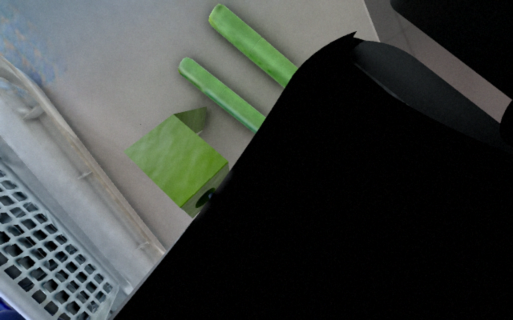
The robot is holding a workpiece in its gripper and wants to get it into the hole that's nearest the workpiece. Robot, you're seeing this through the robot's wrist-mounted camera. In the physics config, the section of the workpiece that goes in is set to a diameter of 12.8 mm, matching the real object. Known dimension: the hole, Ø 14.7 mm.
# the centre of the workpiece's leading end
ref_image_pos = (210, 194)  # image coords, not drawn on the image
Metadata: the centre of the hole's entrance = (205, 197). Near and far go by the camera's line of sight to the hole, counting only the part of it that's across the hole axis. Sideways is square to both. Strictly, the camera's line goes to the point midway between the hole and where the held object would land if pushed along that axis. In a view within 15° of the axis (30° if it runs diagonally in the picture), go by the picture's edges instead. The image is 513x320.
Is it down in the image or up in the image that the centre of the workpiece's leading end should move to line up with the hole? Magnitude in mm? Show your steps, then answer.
Leading end at (210, 194), hole at (205, 197)
Gap along the axis ≈ 3.0 mm
Pushed straight in, it lands at (206, 190)
Its miss has a component of 6.1 px up in the image
Scale that way ≈ 1.91 px/mm
Offset = 6.1 / 1.91 = 3.2 mm
So: 3.2 mm down
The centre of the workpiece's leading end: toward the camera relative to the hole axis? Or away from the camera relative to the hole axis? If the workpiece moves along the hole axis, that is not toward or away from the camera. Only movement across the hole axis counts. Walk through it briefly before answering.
Leading end at (210, 194), hole at (205, 197)
Gap along the axis ≈ 3.0 mm
Pushed straight in, it lands at (206, 190)
Its miss has a component of 4.2 px toward the camera
Scale that way ≈ 0.55 px/mm
Offset = 4.2 / 0.55 = 7.6 mm
So: toward
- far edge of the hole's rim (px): (208, 200)
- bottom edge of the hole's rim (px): (195, 208)
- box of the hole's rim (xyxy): [195, 187, 215, 208]
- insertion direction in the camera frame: [-0.75, -0.62, 0.23]
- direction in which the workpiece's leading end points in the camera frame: [-0.76, -0.61, 0.23]
